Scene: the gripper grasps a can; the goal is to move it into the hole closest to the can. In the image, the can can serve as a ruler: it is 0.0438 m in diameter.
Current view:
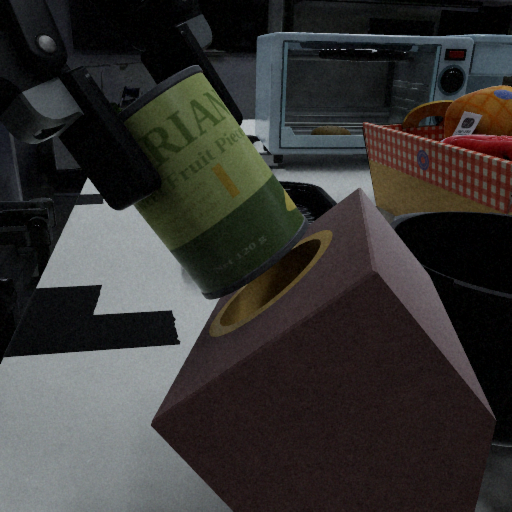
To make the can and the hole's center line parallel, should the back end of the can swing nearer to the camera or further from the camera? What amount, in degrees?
Further, 4 degrees

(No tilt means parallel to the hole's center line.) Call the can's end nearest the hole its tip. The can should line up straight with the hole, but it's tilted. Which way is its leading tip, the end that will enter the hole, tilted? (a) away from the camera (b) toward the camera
a

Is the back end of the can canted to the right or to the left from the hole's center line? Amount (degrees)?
Right, 3 degrees

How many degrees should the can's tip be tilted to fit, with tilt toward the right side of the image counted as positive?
3°

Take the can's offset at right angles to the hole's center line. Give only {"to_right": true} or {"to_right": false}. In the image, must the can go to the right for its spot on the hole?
{"to_right": false}

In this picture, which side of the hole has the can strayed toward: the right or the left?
It has strayed toward the right.
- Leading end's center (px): x=255, y=258
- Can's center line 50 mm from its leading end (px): x=165, y=136
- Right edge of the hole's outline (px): x=318, y=239
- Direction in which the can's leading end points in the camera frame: [0.58, 0.78, 0.22]
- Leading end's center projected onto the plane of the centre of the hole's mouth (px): x=273, y=278
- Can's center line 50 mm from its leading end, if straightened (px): x=158, y=143
